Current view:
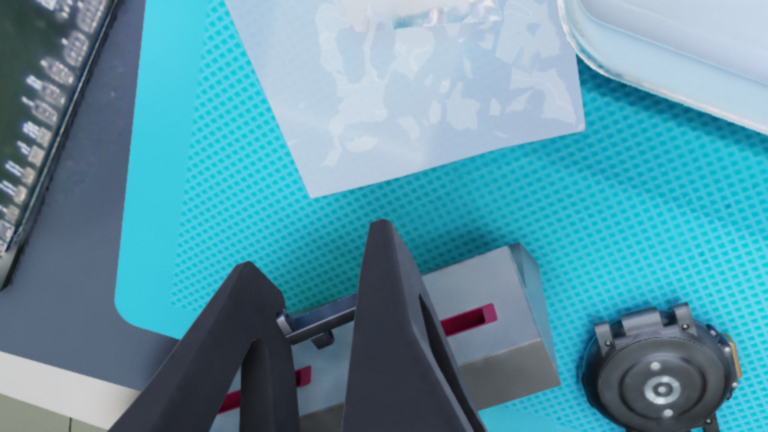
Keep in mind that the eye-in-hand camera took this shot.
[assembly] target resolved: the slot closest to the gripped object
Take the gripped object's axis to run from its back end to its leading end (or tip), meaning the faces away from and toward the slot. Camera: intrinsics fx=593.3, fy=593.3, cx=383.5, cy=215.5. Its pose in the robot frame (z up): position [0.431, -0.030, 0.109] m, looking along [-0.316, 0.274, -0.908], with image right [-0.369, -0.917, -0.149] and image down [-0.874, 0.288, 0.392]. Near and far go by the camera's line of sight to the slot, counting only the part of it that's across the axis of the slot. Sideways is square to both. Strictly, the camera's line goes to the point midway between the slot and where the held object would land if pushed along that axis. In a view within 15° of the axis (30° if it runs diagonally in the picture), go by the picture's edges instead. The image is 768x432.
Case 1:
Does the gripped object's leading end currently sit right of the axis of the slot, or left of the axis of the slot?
left
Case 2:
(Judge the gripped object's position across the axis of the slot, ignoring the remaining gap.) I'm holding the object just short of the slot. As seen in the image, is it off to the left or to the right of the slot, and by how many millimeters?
To the left, 12.7 mm
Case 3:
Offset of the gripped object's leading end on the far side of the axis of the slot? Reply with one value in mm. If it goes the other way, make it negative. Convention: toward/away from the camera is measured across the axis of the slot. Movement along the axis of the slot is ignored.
-8.7
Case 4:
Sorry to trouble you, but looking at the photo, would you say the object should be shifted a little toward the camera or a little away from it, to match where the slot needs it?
away
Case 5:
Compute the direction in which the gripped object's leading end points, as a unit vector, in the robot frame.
[-0.95, -0.02, -0.30]
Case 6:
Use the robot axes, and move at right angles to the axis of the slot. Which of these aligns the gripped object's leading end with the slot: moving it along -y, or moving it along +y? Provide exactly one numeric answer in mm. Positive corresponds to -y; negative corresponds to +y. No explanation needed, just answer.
+7.8
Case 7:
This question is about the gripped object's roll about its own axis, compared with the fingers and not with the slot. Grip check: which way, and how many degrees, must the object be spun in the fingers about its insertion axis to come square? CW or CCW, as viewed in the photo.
CW 7°
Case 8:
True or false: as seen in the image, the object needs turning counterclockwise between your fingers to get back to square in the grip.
False
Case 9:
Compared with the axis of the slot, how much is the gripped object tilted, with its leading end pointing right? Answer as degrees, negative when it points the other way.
+1
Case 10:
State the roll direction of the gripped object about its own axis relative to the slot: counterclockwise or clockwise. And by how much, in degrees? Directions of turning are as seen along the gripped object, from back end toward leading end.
counterclockwise, 3°
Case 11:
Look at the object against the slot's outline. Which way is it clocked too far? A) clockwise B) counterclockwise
B
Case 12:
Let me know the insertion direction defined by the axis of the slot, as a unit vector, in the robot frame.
[-0.95, 0.00, -0.30]
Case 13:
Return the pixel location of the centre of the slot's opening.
[430, 333]
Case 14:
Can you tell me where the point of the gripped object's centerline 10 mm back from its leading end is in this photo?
[339, 299]
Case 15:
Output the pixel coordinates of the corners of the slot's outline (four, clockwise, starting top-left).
[378, 343], [481, 307], [485, 322], [379, 358]
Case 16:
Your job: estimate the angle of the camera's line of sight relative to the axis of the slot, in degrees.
43°
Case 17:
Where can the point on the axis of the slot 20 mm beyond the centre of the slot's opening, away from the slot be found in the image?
[399, 279]
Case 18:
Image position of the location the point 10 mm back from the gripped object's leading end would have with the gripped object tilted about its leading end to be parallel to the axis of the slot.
[340, 299]
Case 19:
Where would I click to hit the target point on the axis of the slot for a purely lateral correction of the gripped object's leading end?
[396, 274]
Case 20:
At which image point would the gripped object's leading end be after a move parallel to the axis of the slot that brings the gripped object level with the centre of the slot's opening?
[400, 386]
